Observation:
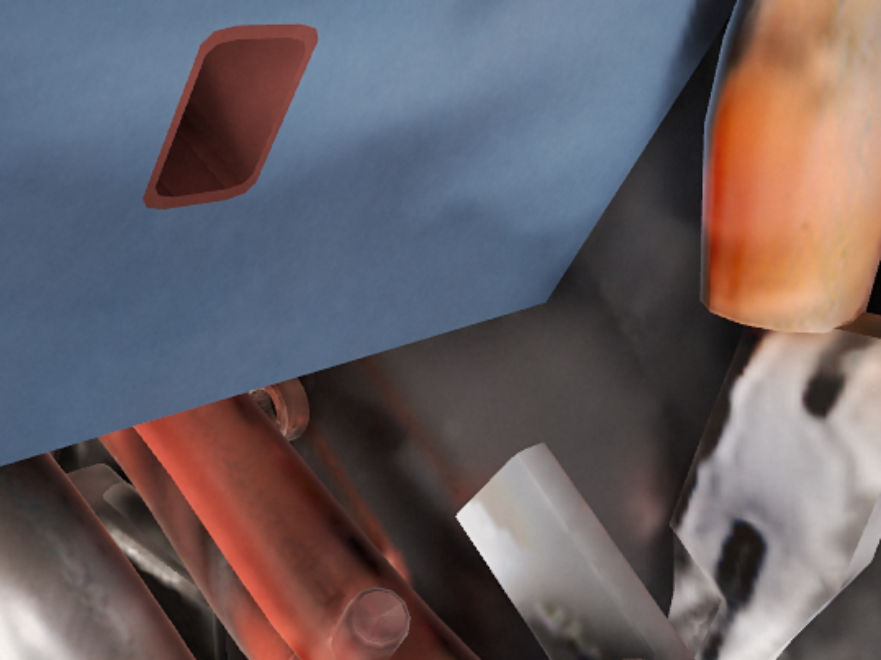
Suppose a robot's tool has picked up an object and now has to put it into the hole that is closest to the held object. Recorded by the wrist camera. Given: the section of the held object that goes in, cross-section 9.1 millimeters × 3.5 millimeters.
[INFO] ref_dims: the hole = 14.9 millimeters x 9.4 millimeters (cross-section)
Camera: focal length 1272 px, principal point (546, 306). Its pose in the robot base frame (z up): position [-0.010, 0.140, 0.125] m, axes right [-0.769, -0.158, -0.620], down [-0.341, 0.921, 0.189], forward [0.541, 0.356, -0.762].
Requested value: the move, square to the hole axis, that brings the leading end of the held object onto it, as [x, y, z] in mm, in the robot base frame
[-2.9, -6.6, 4.3]

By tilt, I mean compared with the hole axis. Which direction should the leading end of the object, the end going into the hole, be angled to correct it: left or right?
left

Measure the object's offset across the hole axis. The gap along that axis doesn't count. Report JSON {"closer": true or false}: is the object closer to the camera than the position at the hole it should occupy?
{"closer": false}

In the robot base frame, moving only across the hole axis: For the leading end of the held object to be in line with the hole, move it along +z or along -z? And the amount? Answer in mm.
+z, 4.3 mm

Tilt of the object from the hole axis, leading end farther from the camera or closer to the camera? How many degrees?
closer, 4.3°

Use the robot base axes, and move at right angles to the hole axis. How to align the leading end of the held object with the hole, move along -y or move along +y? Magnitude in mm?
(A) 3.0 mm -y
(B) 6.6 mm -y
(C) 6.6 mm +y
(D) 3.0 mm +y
B

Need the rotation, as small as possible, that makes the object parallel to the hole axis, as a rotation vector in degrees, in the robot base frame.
[0, -1, 7]
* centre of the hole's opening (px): (230, 119)
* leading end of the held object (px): (499, 479)
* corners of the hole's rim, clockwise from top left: (210, 40), (312, 36), (247, 186), (150, 200)
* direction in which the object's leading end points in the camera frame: [-0.57, -0.77, 0.29]
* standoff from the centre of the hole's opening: 33.1 mm
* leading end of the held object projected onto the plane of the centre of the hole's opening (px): (245, 183)
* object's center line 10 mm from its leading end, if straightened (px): (589, 584)
